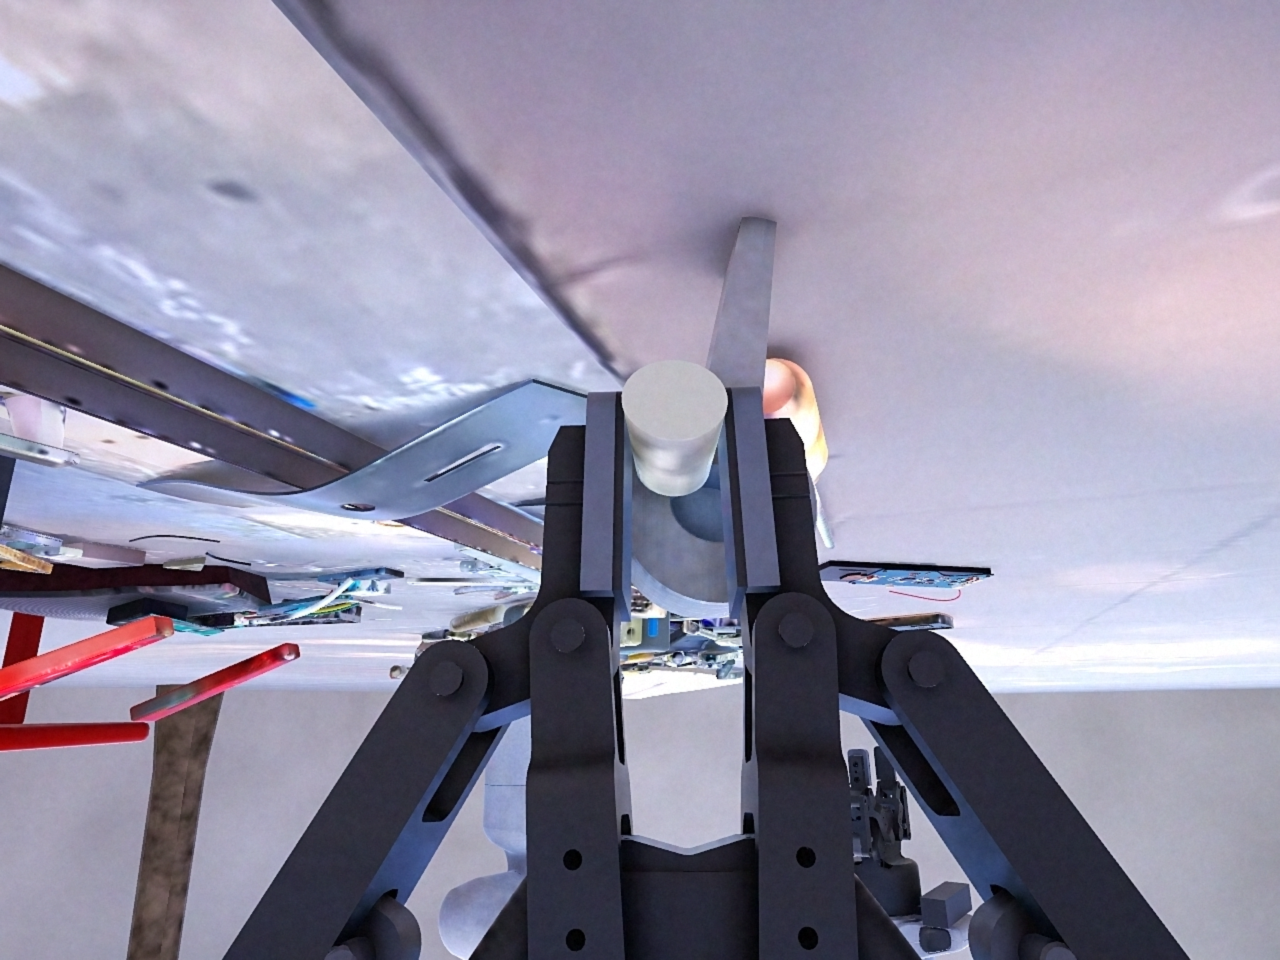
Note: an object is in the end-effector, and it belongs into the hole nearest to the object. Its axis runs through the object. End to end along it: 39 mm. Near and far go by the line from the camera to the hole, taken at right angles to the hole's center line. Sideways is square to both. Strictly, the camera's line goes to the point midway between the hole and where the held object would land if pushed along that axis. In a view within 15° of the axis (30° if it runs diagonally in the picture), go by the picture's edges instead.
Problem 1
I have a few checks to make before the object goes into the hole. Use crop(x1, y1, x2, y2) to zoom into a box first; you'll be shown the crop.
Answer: crop(530, 340, 810, 620)
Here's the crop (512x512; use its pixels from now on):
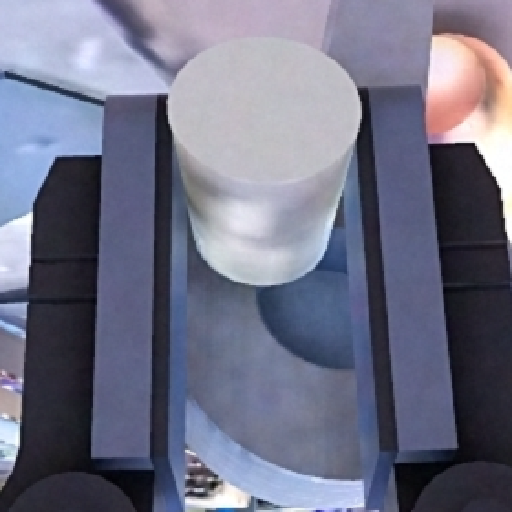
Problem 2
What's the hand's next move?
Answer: Tilt the object's back end 4.1° right, pivoting on its leading end. Move the object 12.1 mm right and 2.4 mm toward the camera. Then guide it straight in.
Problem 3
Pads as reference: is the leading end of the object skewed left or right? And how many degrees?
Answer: 1.3° left
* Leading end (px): (260, 233)
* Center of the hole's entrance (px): (343, 297)
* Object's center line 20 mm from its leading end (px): (263, 177)
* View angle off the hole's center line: 17.0°
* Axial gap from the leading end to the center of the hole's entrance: 2.6 mm
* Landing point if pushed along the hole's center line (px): (258, 240)
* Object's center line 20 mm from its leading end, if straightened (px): (277, 177)
